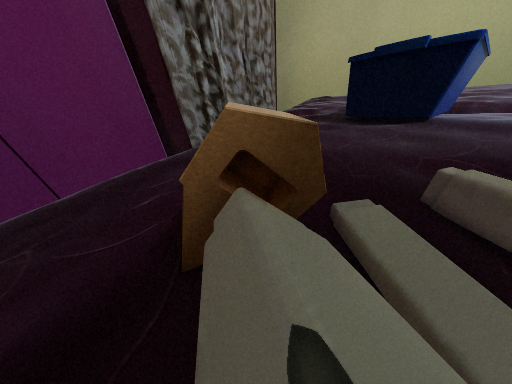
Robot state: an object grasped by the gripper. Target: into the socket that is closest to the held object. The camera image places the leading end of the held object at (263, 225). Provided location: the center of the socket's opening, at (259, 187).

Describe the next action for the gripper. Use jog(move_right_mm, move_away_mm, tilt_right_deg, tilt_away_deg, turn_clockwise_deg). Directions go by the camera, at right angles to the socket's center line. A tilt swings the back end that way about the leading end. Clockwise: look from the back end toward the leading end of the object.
jog(2.2, -0.4, -9, 6, 0)

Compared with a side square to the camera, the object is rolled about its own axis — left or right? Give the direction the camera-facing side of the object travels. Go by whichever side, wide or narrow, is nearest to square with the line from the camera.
left
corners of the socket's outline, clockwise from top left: (241, 146), (300, 191), (273, 217), (213, 183)
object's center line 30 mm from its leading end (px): (309, 315)
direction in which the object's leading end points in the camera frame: [-0.25, -0.40, 0.88]
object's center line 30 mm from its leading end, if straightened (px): (287, 329)
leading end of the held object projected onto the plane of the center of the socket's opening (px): (255, 189)
